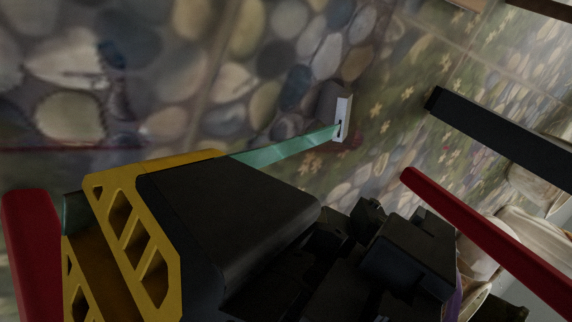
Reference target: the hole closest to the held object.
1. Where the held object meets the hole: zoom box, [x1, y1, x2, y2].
[270, 90, 370, 190]
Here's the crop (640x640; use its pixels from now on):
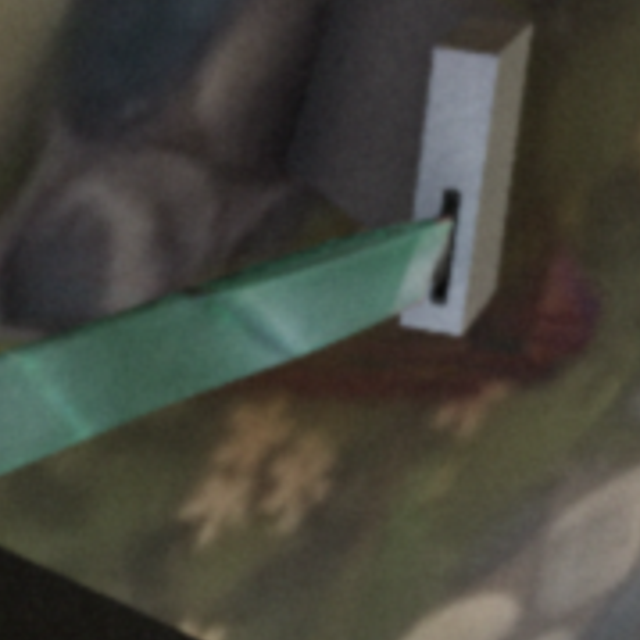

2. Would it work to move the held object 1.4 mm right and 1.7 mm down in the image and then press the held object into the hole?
Not yet. That move goes the wrong way. Tilt the held object's rear end 5 degrees right and 8 degrees down in the image, pivoting on its leading end. Twist it 12 degrees counterclockwise, as seen from its rear end. Move the held object 1.4 mm right and 1.7 mm up in the image. Then push it straight in.
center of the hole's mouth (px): (445, 247)
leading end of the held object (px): (434, 259)
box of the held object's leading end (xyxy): [412, 212, 455, 305]
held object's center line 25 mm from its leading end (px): (387, 274)
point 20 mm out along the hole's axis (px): (418, 278)
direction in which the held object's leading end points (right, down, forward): [0.40, -0.16, 0.90]
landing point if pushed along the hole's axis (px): (435, 257)
